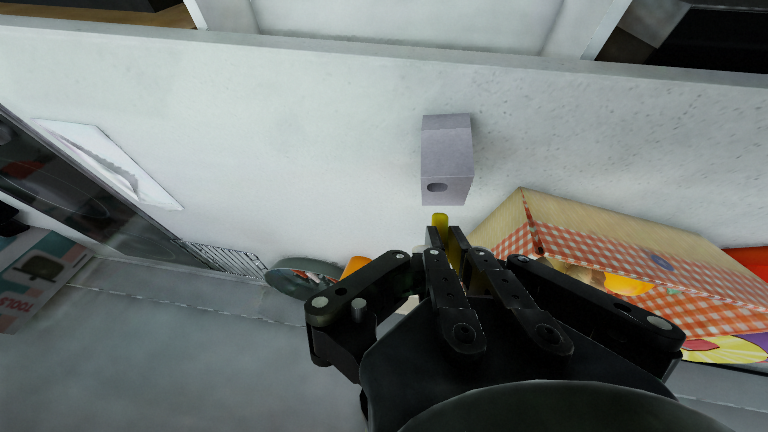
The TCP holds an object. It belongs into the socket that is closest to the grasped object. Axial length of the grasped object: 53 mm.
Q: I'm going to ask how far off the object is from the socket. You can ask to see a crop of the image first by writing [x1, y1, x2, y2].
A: [390, 150, 490, 250]
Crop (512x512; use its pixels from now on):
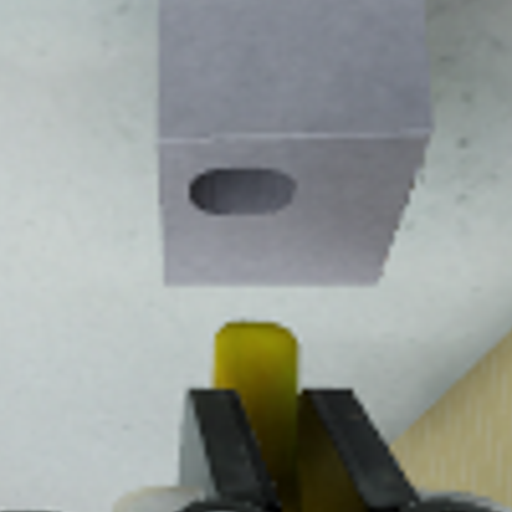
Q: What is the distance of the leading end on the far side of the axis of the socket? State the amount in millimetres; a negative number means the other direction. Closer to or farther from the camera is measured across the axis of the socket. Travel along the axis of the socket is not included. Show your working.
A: Leading end at (256, 328), socket at (241, 192)
Gap along the axis ≈ 25.9 mm
Pushed straight in, it lands at (253, 174)
Its miss has a component of 17.6 px to the near side
Scale that way ≈ 3.0 px/mm
Offset = 17.6 / 3.0 = 5.9 mm
=> -5.9
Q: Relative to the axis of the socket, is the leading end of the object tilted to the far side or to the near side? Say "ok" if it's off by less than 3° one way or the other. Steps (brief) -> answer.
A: If it were straight, the object would be seen about 69° from end-on
It's seen about 69° from end-on
Its tail end leans 69 - 69 = 0°
=> ok
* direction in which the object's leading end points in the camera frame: [0.09, -0.93, 0.35]
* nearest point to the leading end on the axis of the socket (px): (243, 343)
